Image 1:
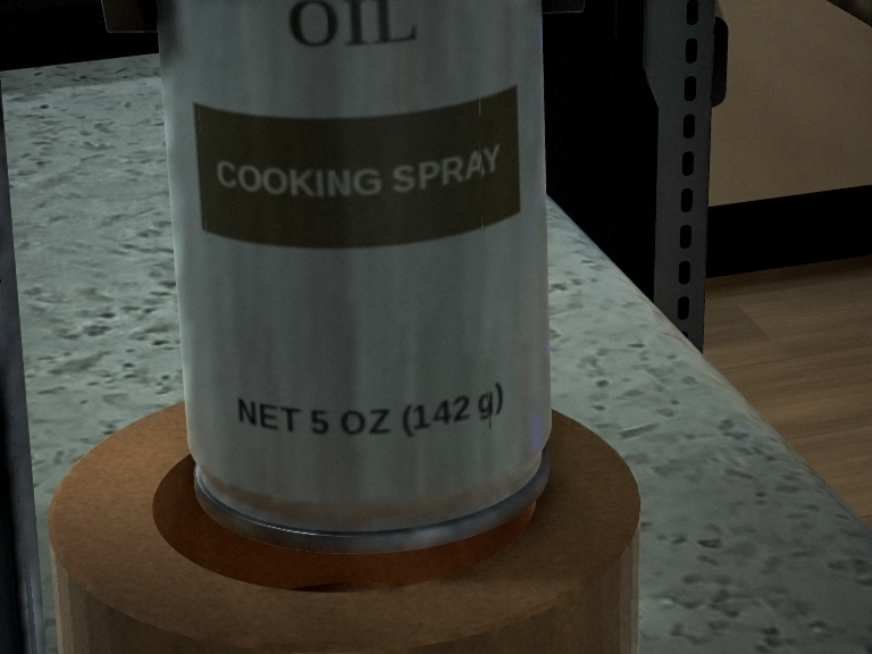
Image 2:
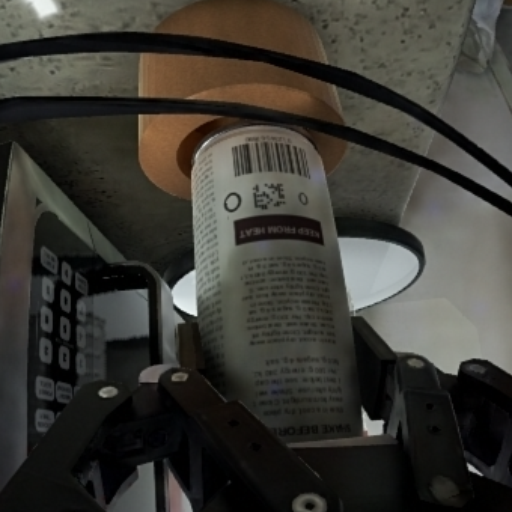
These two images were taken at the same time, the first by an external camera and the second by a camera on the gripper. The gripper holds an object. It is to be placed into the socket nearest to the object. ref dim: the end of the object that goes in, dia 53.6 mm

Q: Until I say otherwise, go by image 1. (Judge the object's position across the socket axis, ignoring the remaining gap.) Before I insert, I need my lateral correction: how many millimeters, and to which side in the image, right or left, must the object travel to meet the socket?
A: 4.2 mm, left
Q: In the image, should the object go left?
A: Yes
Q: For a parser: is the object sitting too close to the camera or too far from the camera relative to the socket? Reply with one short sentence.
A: It is too far from the camera.
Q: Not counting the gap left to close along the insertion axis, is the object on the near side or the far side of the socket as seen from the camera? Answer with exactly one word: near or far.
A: far
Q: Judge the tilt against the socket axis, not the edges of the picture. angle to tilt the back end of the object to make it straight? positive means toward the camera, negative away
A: +3°
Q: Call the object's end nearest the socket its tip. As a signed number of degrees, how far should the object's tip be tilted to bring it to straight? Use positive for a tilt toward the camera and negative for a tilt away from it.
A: -3°
